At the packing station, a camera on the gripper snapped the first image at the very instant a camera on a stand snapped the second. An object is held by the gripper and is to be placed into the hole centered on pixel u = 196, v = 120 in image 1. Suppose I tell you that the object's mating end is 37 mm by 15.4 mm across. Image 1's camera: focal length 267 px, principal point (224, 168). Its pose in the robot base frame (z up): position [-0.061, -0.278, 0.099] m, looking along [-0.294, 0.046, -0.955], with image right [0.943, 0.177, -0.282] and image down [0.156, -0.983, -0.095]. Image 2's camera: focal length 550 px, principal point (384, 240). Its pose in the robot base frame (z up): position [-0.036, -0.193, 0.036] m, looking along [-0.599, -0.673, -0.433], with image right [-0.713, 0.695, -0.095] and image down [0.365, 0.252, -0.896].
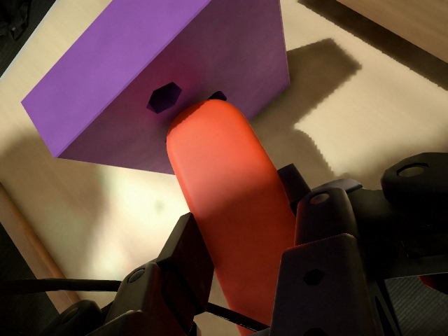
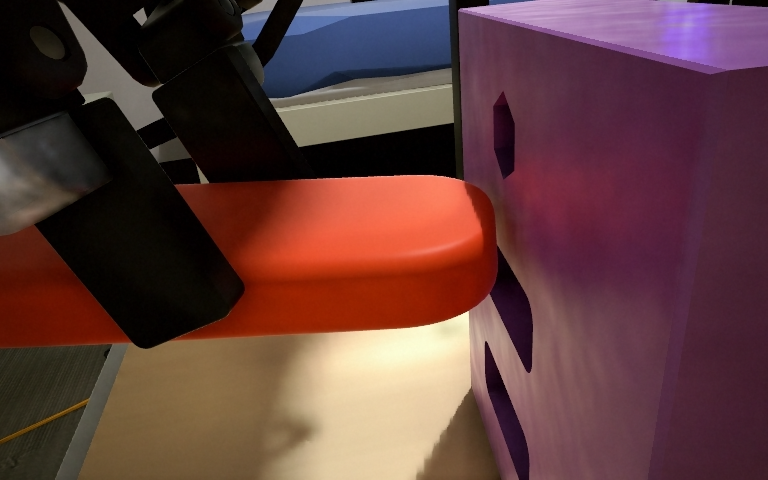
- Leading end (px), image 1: (193, 110)
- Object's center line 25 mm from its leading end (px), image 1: (217, 158)
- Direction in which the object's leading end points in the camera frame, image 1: [-0.44, -0.88, 0.18]
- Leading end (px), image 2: (496, 239)
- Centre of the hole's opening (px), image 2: (503, 290)
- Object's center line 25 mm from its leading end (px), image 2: (368, 245)
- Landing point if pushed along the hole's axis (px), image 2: (508, 238)
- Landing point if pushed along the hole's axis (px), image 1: (190, 106)

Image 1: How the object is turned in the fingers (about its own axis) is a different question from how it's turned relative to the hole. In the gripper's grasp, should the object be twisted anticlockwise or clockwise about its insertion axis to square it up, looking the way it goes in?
Anticlockwise

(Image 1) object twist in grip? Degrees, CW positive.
+3°

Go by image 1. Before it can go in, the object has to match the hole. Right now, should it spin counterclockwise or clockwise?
counterclockwise

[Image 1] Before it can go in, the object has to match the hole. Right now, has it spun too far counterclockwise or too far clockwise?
clockwise

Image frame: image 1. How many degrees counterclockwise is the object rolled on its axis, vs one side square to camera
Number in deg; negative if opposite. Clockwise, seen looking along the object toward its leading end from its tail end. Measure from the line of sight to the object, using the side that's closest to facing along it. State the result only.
+8

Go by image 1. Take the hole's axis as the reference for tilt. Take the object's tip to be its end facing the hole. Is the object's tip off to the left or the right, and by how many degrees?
The right, 12°

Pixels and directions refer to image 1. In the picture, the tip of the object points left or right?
right

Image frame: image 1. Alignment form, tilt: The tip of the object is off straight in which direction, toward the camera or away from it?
The tip is off straight by 3° toward the camera.

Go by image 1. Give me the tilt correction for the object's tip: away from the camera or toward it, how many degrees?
Away from the camera, 3°

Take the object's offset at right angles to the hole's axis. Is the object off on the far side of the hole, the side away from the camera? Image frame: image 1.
No

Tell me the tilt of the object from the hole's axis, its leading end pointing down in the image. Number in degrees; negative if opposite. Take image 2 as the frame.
+5

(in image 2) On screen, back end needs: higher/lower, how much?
Lower, 5°

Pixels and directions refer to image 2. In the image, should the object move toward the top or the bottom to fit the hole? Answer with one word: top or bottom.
bottom
